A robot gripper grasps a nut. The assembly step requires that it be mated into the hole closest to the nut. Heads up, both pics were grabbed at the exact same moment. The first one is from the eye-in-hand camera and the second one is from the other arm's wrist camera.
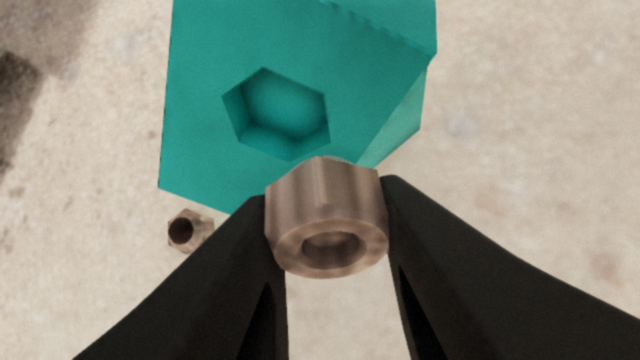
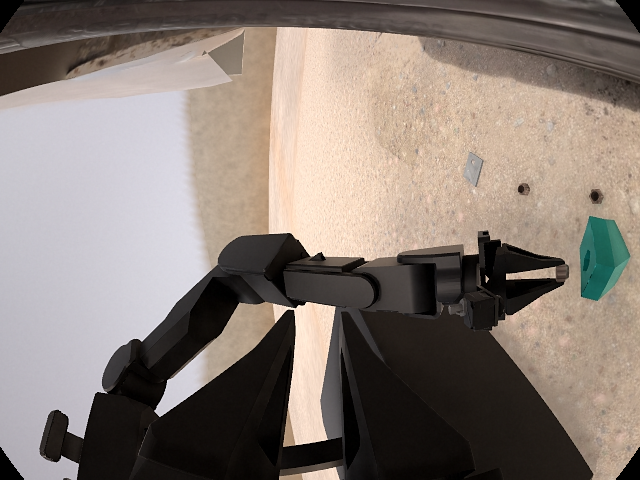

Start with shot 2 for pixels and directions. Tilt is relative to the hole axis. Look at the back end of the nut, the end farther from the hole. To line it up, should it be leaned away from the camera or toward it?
Toward it
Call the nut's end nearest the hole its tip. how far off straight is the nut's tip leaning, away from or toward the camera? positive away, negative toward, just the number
-5°
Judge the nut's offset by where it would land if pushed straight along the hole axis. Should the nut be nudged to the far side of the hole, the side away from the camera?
No
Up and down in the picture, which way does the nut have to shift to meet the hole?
Up
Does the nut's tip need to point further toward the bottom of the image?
Yes
